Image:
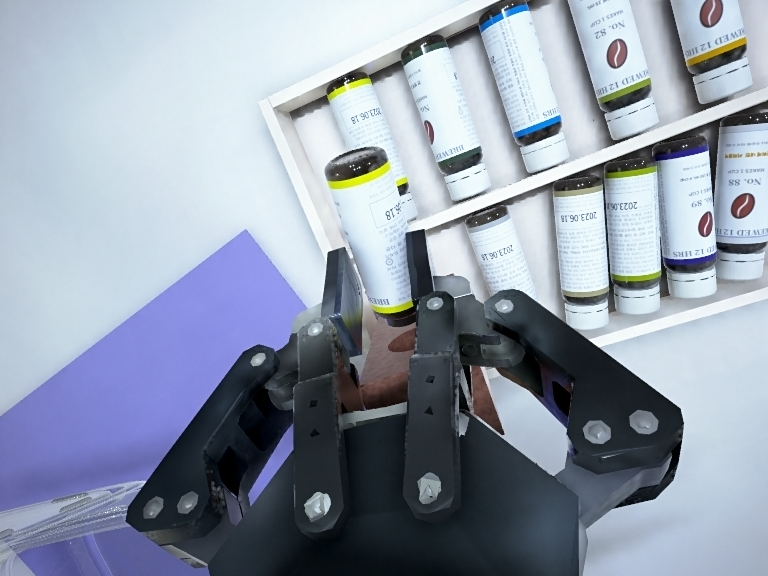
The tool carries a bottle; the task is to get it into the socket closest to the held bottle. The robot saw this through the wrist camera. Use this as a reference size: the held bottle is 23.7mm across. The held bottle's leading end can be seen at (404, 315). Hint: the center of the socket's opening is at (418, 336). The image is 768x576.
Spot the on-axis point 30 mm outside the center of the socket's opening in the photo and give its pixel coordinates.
(392, 268)

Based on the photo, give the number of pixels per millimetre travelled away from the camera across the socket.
0.8

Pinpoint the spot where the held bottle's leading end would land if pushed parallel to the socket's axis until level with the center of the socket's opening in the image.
(411, 334)

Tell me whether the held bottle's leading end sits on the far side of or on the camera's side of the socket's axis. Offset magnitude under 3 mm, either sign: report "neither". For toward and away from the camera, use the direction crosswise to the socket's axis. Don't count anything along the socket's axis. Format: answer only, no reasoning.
Far side

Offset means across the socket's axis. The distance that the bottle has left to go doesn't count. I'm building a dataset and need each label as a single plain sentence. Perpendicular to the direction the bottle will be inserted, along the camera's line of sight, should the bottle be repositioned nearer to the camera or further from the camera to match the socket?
It should be repositioned nearer to the camera.

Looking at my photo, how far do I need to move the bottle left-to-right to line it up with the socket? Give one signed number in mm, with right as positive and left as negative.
+2.2 mm

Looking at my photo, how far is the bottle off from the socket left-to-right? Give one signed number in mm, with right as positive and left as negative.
-2.2 mm

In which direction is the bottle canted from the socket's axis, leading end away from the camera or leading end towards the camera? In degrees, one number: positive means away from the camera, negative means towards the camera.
+16
